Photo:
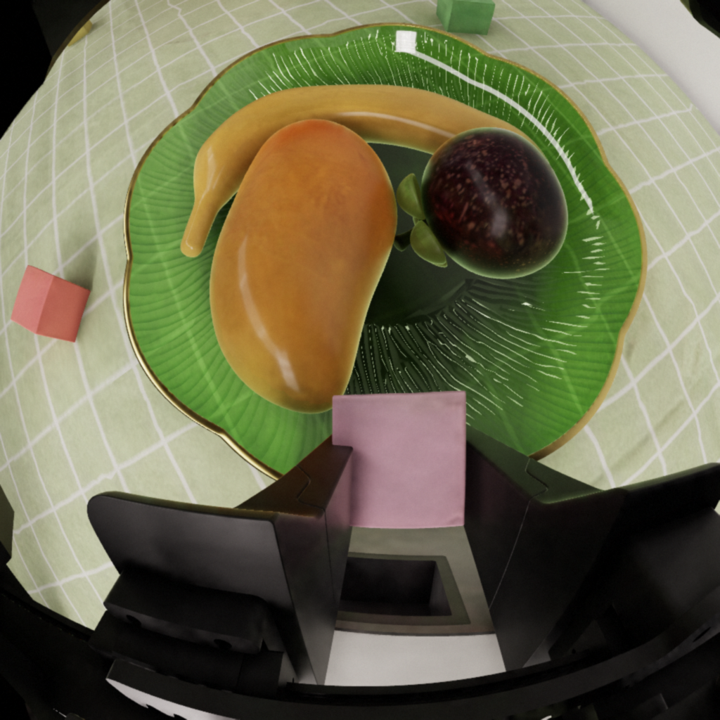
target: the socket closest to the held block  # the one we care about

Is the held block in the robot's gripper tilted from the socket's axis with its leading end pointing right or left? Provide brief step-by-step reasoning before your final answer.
Leading end at (404,511)
30 mm back along its center line: (403,409)
If it were straight, that would be at (413,410)
The difference has a component of 10.2 px left
At about 3.48 px/mm, that's 10.2 / 3.48 = 2.9 mm
Its back end leans asin(2.9 / 30) = 6° that way, so its leading end points right
Final answer: Right
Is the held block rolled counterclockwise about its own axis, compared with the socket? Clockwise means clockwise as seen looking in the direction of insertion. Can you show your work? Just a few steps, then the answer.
Across its leading end, its midline runs from (349,509) to (461,510)
Matched to the socket, that would run from (348,511) to (460,508)
So it's rolled about 9° clockwise
Final answer: No
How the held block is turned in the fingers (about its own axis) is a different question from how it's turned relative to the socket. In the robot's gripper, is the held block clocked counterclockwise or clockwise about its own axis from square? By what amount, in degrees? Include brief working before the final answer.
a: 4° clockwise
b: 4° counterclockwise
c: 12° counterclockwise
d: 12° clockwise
Across its leading end, its midline runs from (349,509) to (461,510)
Square in the fingers, that would run from (347,512) to (459,507)
So it's rolled about 12° clockwise
Final answer: d
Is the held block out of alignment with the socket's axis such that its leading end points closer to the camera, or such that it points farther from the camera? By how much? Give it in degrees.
Closer, 2°
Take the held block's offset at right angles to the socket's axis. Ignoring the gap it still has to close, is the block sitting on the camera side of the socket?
No
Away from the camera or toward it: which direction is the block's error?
Away from the camera.
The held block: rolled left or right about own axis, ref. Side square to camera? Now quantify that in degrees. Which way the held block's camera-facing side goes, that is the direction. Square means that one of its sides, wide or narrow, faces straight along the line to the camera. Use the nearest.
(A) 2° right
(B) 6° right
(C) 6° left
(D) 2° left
C
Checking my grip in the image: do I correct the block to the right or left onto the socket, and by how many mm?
Left, 2.8 mm
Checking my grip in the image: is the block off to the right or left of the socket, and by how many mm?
Right, 2.8 mm
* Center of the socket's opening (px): (386,583)
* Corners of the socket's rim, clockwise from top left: (337,554), (435,560), (452,616), (319,608)
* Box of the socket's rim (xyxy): [319, 554, 452, 616]
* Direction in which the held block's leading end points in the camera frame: [0.02, 0.99, -0.15]
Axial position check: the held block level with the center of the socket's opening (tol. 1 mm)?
No
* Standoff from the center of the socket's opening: 23.7 mm
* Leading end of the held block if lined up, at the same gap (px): (394,512)
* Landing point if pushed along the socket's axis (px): (396,580)
